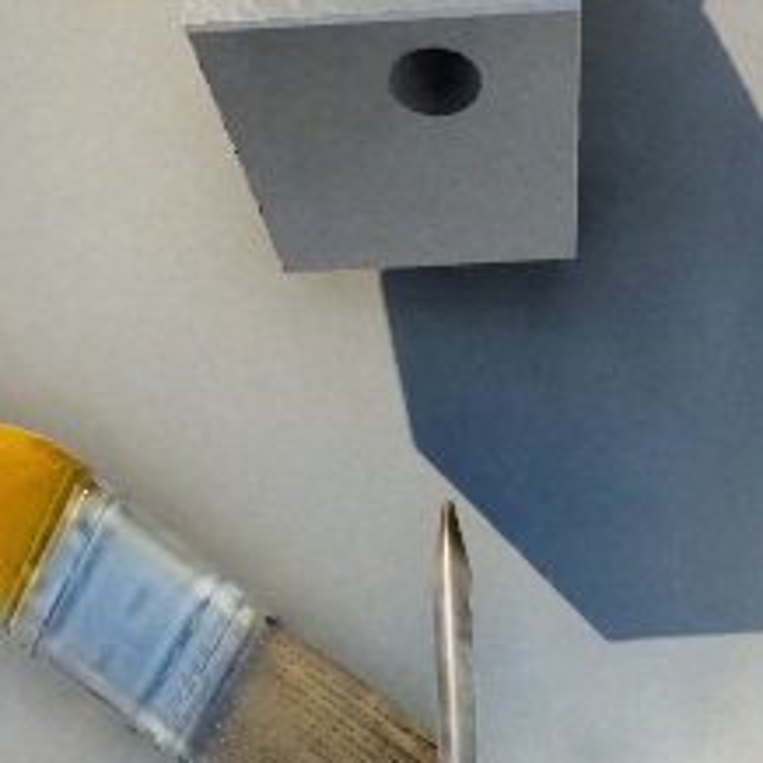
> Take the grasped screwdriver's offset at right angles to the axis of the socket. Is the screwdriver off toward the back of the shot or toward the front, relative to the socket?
Toward the back
